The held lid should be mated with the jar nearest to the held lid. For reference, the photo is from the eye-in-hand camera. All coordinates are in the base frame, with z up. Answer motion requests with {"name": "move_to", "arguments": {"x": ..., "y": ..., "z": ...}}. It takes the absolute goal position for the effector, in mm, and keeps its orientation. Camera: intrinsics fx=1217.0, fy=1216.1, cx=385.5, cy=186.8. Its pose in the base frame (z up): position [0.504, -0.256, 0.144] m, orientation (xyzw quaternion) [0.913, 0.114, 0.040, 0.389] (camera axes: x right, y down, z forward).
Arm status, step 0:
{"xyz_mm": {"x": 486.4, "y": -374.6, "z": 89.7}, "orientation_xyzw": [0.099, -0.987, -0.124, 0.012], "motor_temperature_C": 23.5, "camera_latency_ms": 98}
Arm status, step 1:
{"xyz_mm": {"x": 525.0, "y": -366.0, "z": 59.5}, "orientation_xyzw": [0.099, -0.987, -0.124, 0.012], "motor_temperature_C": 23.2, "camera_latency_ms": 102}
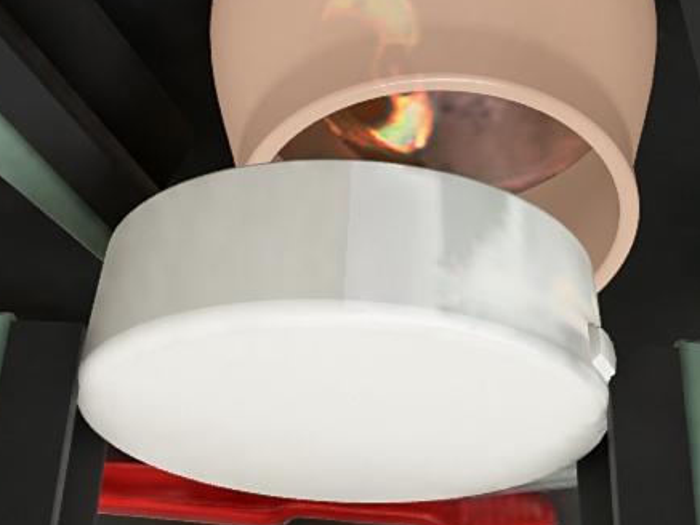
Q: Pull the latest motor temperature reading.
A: 23.2 C

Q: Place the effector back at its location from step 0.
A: {"name": "move_to", "arguments": {"x": 486.4, "y": -374.6, "z": 89.7}}
